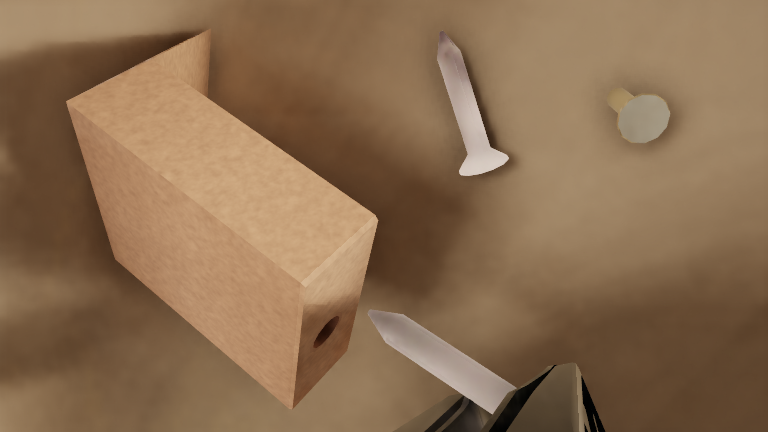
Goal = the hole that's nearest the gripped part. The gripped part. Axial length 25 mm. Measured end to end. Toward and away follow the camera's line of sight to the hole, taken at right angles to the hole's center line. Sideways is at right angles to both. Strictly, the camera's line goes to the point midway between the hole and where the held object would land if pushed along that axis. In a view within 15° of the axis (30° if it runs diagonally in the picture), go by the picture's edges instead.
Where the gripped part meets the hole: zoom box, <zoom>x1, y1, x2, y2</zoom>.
<zoom>210, 162, 480, 432</zoom>
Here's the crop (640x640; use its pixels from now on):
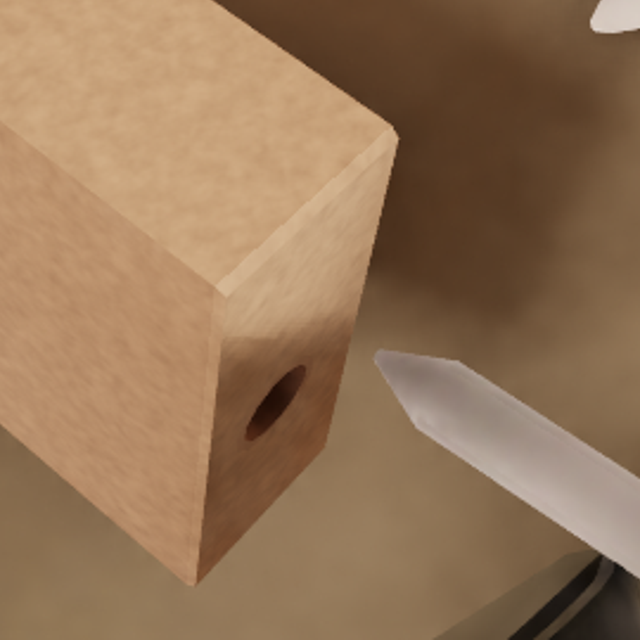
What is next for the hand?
Tilt the gripped part's back end 3.4° down in the image and 3.7° away from the camera, pivoting on its leading end. Shift the gripped part 0.54 cm down in the image and 0.25 cm towards the camera. Then push it straight in.
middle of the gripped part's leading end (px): (377, 354)
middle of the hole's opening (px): (275, 403)
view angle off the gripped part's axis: 73.7°
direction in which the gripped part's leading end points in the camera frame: [-0.81, -0.48, 0.34]
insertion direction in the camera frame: [-0.79, -0.55, 0.29]
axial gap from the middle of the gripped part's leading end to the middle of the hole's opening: 0.23 cm
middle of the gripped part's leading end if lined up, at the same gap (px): (308, 428)
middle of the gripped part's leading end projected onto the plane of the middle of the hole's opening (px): (345, 330)
